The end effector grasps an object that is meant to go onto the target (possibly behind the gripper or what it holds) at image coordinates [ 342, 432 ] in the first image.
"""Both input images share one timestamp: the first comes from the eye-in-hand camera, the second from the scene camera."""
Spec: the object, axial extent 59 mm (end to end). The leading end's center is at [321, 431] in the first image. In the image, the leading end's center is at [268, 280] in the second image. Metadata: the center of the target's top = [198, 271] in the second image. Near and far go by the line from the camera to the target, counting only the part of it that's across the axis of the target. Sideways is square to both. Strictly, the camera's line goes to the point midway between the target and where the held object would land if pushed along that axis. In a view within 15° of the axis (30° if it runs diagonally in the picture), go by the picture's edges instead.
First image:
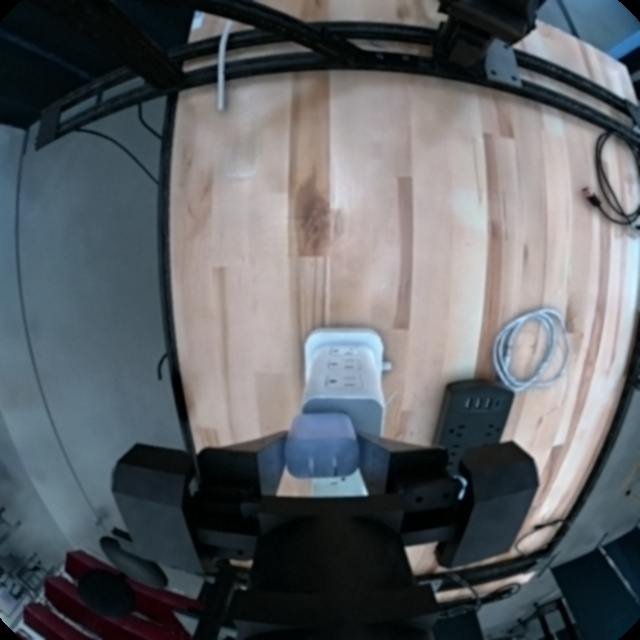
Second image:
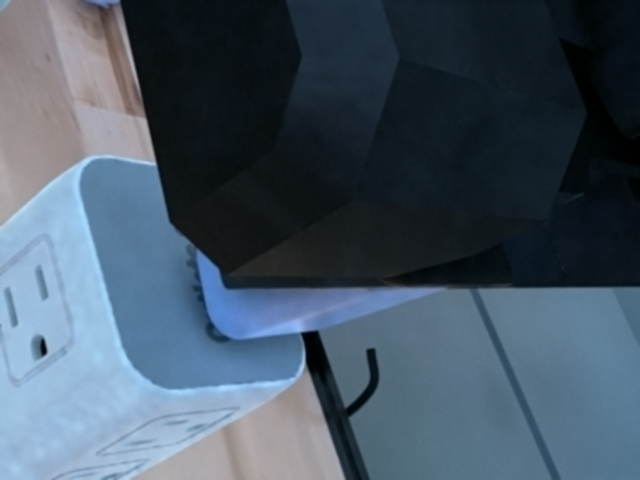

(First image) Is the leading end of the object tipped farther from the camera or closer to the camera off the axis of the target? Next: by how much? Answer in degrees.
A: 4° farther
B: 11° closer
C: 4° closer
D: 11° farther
D
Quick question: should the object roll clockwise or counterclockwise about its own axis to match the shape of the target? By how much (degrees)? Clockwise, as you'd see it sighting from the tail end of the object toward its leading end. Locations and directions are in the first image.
2° clockwise
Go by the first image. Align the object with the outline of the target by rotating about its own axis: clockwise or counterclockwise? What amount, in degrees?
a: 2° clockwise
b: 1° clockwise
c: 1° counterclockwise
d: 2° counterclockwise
a
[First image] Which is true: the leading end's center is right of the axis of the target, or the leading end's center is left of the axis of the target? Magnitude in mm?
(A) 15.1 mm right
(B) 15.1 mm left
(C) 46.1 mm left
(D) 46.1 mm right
B
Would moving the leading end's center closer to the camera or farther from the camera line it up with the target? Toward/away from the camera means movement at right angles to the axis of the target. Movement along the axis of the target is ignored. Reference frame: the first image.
farther
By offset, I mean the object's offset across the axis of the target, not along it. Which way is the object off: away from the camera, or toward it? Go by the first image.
toward
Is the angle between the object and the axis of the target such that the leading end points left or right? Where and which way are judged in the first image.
left
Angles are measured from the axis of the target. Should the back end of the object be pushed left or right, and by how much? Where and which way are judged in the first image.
Left, 5°
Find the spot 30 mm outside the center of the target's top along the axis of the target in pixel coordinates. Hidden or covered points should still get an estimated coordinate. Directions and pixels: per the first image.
[341, 457]
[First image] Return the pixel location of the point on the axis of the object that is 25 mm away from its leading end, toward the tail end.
[321, 446]
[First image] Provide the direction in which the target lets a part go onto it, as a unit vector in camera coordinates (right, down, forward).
[0.08, -0.22, 0.97]
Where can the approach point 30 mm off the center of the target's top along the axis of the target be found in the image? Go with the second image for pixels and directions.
[286, 209]
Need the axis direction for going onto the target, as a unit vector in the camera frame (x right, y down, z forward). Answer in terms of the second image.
[-0.71, 0.47, 0.53]
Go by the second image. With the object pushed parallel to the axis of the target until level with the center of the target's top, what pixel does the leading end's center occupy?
[249, 293]
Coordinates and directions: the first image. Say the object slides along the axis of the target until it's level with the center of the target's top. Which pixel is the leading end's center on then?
[321, 425]
